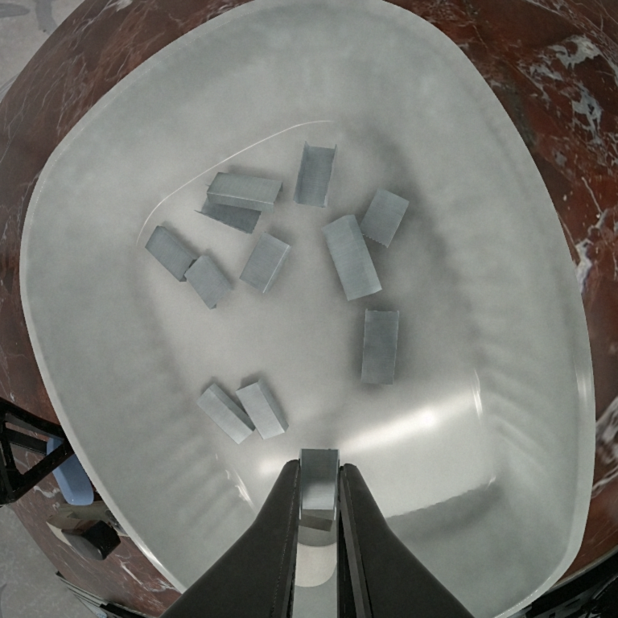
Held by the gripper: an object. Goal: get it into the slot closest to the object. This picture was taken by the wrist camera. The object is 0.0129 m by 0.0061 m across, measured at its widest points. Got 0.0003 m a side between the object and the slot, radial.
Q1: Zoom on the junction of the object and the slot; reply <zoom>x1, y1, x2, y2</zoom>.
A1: <zoom>250, 420, 390, 560</zoom>
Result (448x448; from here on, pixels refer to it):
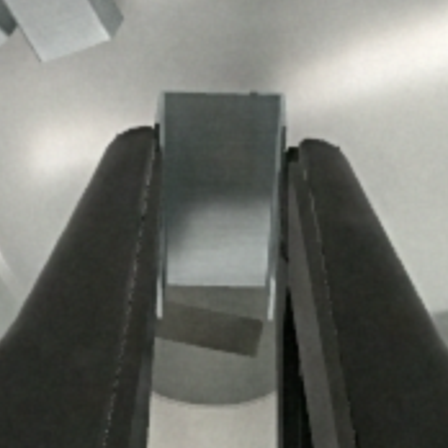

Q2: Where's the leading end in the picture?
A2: [215, 300]

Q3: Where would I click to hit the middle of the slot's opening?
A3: [205, 328]

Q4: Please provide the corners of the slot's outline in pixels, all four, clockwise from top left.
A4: [157, 298], [264, 320], [256, 357], [144, 334]

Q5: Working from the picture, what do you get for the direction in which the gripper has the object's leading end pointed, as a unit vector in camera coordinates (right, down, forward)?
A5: [-0.01, 0.99, 0.15]

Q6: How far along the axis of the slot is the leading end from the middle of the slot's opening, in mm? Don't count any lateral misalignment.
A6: 7.5 mm

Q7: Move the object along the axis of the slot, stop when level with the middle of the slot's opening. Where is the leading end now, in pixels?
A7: [207, 340]

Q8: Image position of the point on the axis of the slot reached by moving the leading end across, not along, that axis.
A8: [213, 288]

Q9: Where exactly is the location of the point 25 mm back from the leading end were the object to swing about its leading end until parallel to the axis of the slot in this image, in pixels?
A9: [246, 141]

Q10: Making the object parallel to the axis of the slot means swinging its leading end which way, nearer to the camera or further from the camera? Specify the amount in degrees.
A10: nearer, 1°

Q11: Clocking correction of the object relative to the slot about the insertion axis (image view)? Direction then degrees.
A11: CW 9 deg

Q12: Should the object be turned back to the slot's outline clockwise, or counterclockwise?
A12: clockwise

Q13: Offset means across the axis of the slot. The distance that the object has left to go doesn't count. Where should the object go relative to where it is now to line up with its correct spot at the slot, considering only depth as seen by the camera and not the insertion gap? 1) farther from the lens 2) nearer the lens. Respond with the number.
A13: 1

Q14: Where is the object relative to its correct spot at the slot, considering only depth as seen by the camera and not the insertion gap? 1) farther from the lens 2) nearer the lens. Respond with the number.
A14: 2

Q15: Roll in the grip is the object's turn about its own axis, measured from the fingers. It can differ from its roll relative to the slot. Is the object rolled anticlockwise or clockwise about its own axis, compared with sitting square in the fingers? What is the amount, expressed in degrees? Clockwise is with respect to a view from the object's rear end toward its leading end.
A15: clockwise, 1°

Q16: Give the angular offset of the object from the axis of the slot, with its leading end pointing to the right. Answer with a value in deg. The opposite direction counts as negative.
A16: +6

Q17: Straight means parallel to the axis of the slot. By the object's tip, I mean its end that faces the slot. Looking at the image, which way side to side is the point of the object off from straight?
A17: Right
